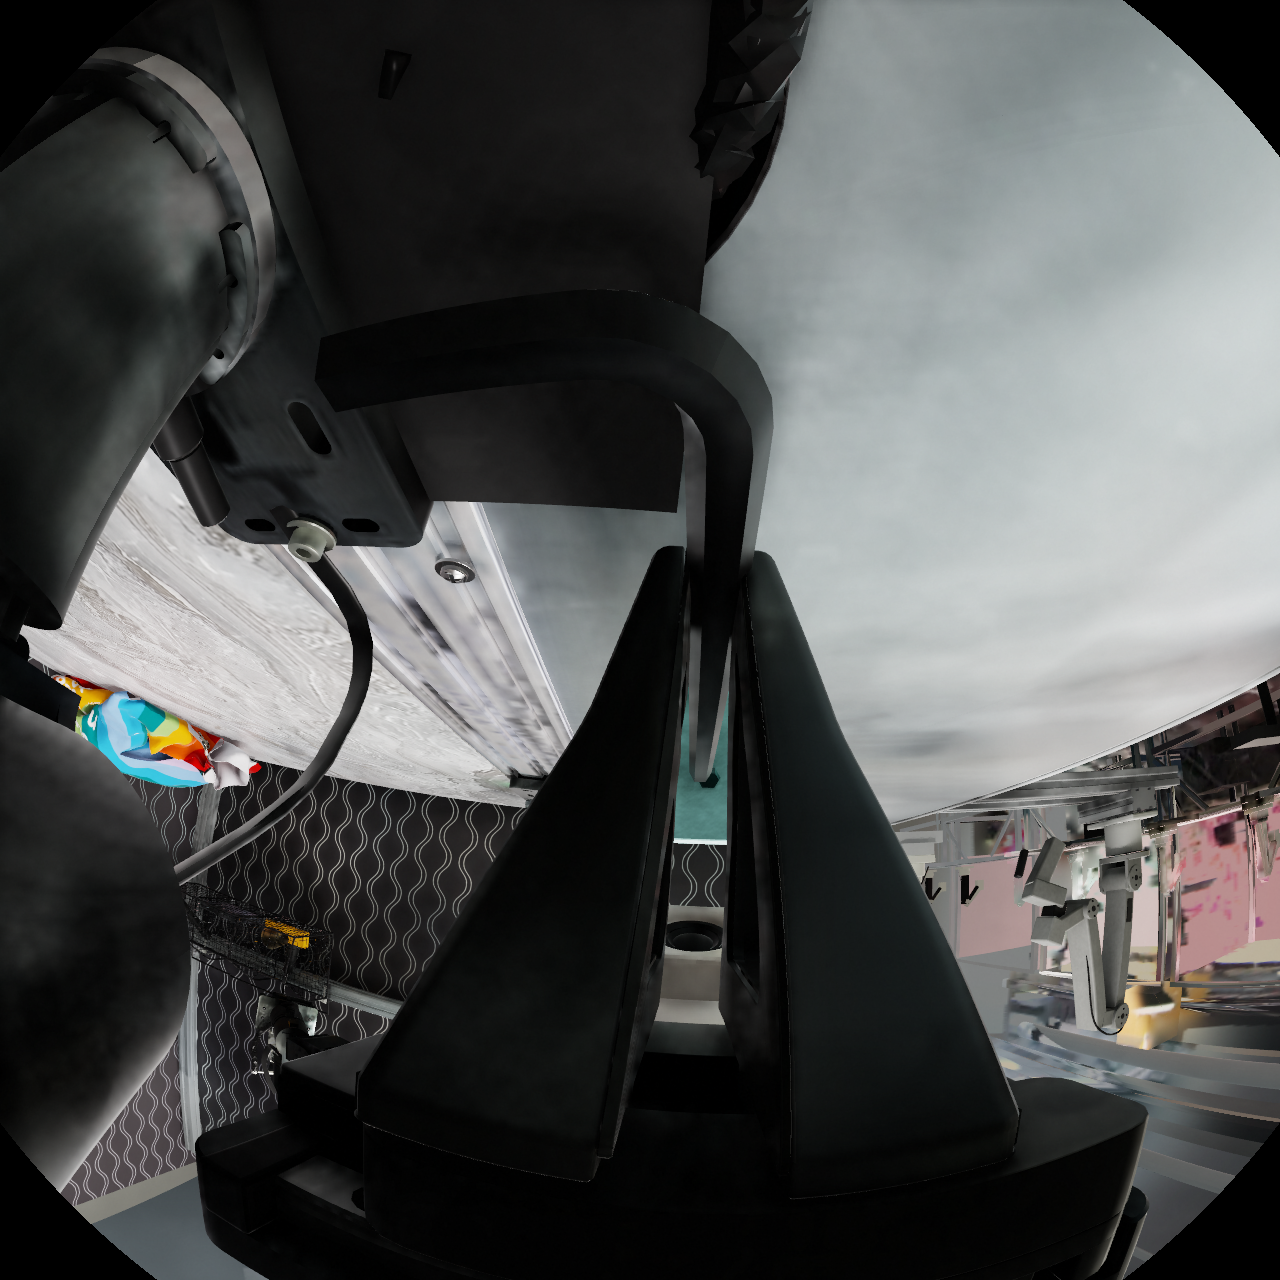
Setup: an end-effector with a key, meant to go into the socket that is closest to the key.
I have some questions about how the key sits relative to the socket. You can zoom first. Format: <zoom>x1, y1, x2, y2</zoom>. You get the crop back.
<zoom>650, 710, 750, 810</zoom>
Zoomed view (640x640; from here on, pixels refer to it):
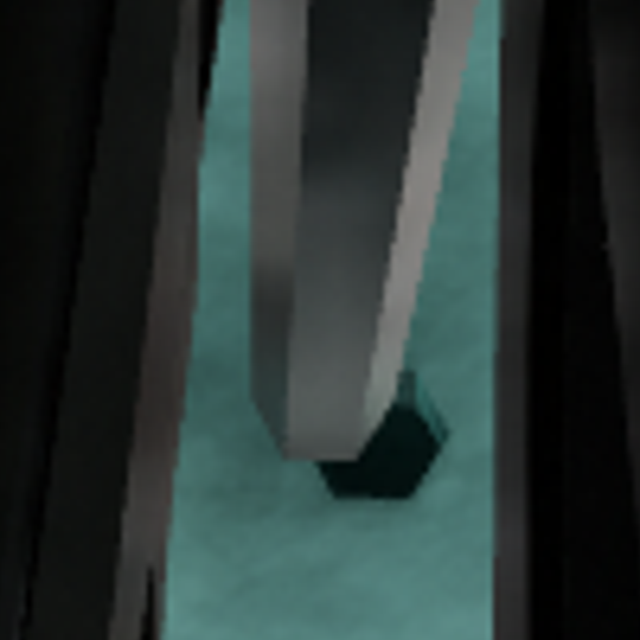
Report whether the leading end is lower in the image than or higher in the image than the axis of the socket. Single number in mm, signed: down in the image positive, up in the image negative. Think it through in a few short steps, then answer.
Leading end at (321, 400), socket at (374, 432)
Gap along the axis ≈ 1.4 mm
Pushed straight in, it lands at (322, 404)
Its miss has a component of 30.7 px up in the image
Scale that way ≈ 15.16 px/mm
Offset = 30.7 / 15.16 = 2.0 mm
Final answer: -2.0
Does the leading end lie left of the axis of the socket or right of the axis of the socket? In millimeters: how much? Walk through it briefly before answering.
Leading end at (321, 400), socket at (374, 432)
Gap along the axis ≈ 1.4 mm
Pushed straight in, it lands at (322, 404)
Its miss has a component of 50.8 px left
Scale that way ≈ 15.56 px/mm
Offset = 50.8 / 15.56 = 3.3 mm
Final answer: Left, 3.3 mm
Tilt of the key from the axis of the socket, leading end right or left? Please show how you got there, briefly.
Leading end at (321, 400)
50 mm back along its center line: (338, 223)
If it were straight, that would be at (281, 211)
The difference has a component of 57.0 px right
At about 19.8 px/mm, that's 57.0 / 19.8 = 2.9 mm
Its rear end leans asin(2.9 / 50) = 3° that way, so its leading end points left
Final answer: Left
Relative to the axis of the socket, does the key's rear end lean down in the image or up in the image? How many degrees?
Down, 1°
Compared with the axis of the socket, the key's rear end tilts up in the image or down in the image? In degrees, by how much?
Down, 1°
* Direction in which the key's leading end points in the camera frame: [0.09, 0.41, 0.91]
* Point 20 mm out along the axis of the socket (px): (365, 371)
